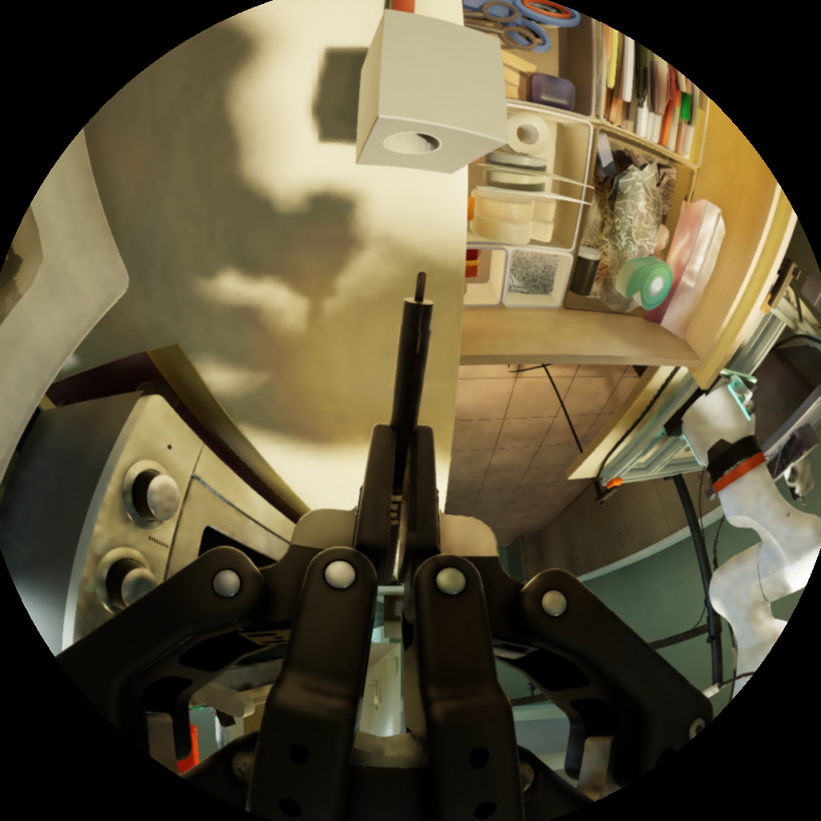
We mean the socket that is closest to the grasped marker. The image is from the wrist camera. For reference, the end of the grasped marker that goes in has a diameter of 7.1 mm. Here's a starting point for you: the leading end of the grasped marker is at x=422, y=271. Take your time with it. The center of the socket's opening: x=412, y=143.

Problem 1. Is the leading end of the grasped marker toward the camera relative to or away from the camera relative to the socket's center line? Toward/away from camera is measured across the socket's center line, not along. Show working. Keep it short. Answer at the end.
Leading end at x=422, y=271, socket at x=412, y=143
Gap along the axis ≈ 31.3 mm
Pushed straight in, it lands at x=424, y=136
Its miss has a component of 7.9 px toward the camera
Scale that way ≈ 1.78 px/mm
Offset = 7.9 / 1.78 = 4.4 mm
So: Toward
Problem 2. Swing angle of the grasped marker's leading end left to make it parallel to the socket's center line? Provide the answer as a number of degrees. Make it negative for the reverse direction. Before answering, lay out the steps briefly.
Leading end at x=422, y=271
50 mm back along its center line: x=399, y=457
If it were straight, that would be at x=416, y=471
The difference has a component of 18.1 px left
At about 3.64 px/mm, that's 18.1 / 3.64 = 5.0 mm
Its back end leans asin(5.0 / 50) = 6° that way, so its leading end points right
So: 6
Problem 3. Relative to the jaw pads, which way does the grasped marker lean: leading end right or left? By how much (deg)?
0 deg
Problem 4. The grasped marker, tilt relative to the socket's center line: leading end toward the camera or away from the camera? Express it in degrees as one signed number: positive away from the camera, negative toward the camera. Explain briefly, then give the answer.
If it were straight, the grasped marker would be seen about 89° from end-on
It's seen about 95° from end-on
Its back end leans 95 - 89 = 6° away from the camera, so its leading end points toward the camera
So: -6
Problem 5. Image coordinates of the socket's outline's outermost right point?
x=440, y=144
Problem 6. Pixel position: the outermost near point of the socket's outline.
x=412, y=132
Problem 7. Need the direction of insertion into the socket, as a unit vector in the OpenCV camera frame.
[0.02, -0.90, -0.44]
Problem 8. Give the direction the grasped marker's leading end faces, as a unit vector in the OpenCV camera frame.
[0.11, -0.84, -0.53]
